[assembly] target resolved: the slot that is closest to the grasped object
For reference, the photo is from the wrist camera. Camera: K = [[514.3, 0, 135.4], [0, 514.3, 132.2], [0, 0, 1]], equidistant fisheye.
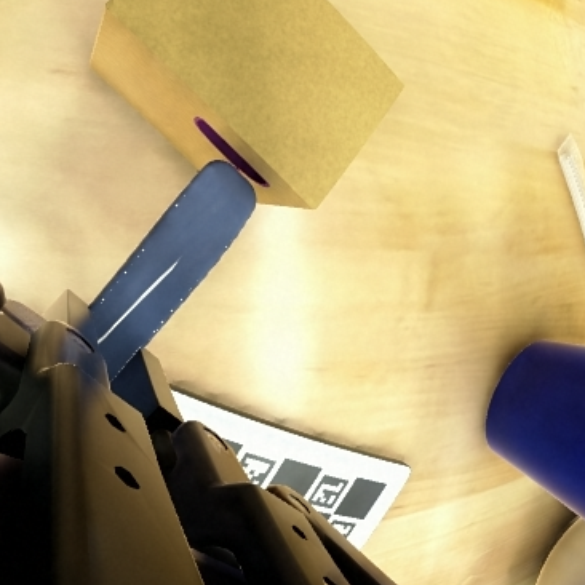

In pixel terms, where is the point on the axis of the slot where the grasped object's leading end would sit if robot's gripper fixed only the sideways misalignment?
(223, 159)
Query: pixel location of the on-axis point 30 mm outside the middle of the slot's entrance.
(152, 240)
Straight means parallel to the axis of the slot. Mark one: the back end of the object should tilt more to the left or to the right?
left
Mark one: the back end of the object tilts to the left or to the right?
right
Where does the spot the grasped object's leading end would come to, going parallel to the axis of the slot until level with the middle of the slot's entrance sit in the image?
(245, 166)
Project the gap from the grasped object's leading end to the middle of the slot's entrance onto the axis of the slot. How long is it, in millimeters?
2.3 mm
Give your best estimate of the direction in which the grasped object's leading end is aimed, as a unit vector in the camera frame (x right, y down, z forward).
[0.63, -0.70, 0.33]
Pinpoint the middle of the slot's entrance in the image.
(229, 153)
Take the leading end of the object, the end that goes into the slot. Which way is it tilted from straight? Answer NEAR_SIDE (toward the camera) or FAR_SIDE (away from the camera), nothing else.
FAR_SIDE
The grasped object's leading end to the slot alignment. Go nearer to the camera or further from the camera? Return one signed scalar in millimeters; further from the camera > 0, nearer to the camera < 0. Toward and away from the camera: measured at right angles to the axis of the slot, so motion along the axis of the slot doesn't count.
0.5
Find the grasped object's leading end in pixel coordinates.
(240, 173)
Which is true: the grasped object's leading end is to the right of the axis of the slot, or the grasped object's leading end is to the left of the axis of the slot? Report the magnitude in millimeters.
5.5 mm right
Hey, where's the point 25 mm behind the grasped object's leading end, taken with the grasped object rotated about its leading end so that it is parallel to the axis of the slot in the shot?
(175, 246)
